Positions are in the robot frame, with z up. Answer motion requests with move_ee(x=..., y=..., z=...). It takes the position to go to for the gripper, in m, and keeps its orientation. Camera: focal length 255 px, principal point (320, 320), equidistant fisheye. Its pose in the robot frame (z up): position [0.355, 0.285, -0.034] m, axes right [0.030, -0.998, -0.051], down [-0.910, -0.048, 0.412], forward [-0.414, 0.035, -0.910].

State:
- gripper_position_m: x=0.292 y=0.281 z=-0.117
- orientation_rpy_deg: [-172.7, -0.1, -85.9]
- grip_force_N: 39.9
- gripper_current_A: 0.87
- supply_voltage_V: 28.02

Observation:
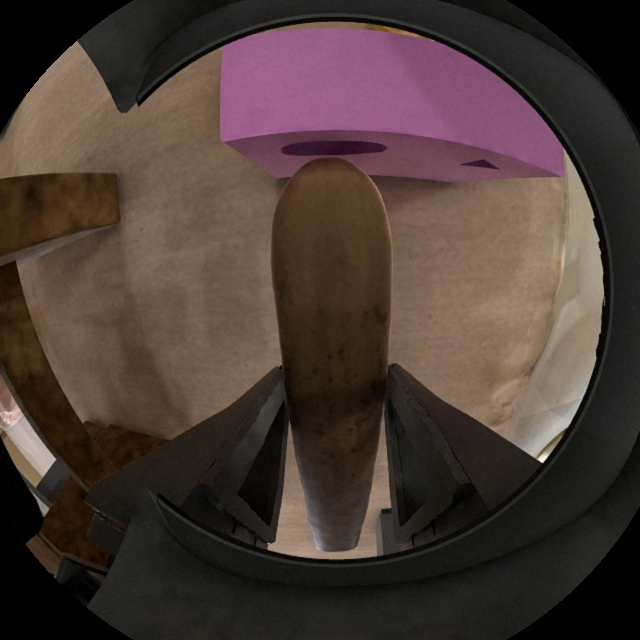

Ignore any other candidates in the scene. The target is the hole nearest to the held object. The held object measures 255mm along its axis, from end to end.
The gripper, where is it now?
x=0.292 y=0.281 z=-0.117
